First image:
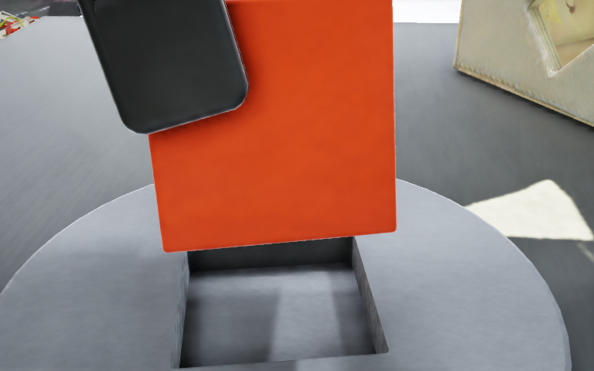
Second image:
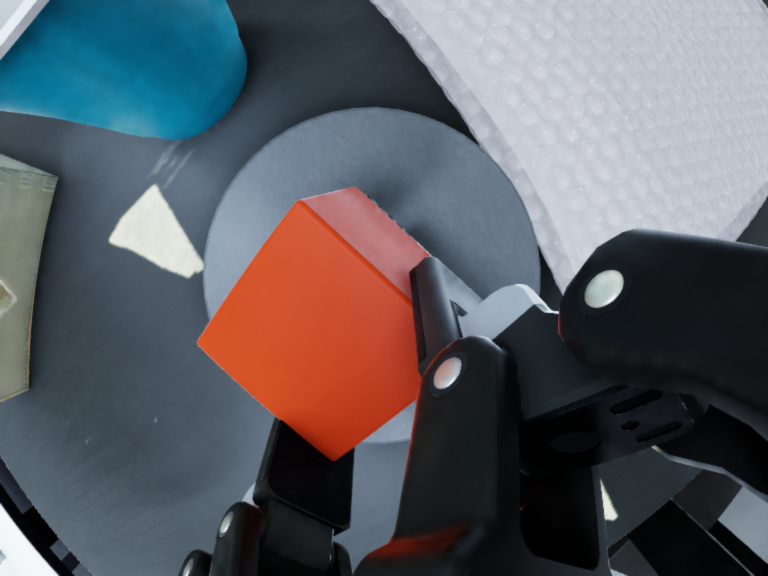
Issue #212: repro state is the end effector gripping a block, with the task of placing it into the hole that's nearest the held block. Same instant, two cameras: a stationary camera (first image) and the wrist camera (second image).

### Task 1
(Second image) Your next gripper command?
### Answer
Swing the block's rear end 9 degrees right and 12 degrees up in the image, pivoting on its leading end. Shift the block 0.7 mm right. Then guide it straight in.

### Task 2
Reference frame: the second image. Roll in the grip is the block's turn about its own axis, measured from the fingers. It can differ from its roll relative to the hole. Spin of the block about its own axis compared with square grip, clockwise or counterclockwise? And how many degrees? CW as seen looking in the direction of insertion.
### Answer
1 degree counterclockwise
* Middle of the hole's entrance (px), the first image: (274, 289)
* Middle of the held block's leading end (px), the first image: (275, 209)
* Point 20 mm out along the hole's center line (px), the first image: (272, 219)
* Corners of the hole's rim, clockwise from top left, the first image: (185, 239), (352, 229), (389, 352), (168, 369)
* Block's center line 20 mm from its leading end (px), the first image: (268, 119)
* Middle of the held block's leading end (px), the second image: (362, 287)
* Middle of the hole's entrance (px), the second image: (368, 281)
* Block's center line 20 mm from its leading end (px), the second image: (345, 310)
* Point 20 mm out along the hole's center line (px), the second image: (365, 287)
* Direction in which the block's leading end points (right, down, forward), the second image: [0.17, -0.31, 0.94]
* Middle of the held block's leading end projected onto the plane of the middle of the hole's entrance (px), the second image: (366, 281)
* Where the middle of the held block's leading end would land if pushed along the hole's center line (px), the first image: (277, 287)

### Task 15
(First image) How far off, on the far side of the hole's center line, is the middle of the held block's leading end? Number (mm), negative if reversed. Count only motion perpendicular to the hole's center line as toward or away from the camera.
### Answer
+0.4

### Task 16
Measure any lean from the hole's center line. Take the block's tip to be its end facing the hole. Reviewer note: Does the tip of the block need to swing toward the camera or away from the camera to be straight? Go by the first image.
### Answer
The tip needs to swing 15° away from the camera.

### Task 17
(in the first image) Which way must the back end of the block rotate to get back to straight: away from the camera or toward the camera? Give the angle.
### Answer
Toward the camera, 15°
